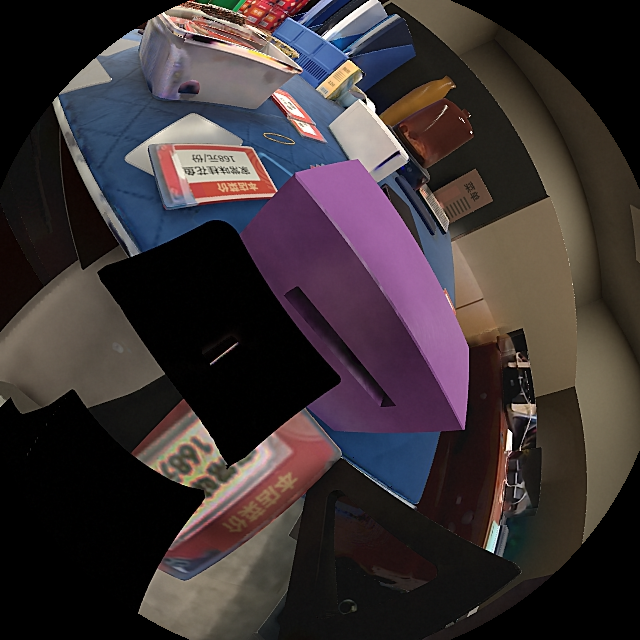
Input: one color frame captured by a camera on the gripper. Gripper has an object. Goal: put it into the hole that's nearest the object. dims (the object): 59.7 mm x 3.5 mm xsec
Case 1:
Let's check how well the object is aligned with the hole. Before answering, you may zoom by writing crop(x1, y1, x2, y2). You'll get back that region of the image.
crop(110, 220, 470, 580)
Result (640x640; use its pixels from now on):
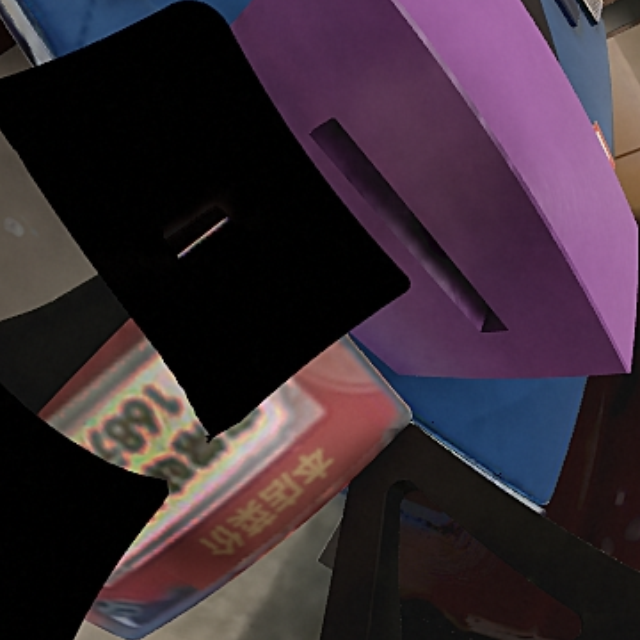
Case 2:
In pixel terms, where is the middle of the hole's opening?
(421, 245)
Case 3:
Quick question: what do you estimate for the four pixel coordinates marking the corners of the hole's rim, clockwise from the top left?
(307, 132), (333, 116), (509, 330), (481, 332)
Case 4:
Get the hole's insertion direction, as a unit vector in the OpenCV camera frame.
[0.42, -0.62, 0.66]
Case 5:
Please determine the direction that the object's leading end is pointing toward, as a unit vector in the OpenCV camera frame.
[0.69, -0.57, 0.46]
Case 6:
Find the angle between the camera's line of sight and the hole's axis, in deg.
54
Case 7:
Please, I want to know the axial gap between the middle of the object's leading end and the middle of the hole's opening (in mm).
21.4
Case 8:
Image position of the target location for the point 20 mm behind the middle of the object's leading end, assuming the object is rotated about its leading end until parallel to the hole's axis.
(287, 414)
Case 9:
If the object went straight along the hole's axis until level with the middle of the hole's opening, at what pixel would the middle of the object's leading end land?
(385, 247)
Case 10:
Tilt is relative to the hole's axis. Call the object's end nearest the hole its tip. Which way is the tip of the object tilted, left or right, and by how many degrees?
Right, 17 degrees
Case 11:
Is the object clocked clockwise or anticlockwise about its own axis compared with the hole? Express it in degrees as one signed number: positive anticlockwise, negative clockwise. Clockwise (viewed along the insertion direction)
-2
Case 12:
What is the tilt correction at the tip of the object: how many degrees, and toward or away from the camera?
10° away from the camera
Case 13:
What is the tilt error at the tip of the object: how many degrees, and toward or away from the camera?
10° toward the camera
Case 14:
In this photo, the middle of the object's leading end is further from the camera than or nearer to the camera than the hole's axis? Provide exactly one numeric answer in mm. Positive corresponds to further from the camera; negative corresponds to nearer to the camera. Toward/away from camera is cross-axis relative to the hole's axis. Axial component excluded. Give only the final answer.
7.0
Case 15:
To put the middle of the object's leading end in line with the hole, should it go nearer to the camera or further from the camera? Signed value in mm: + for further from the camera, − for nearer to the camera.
-7.0
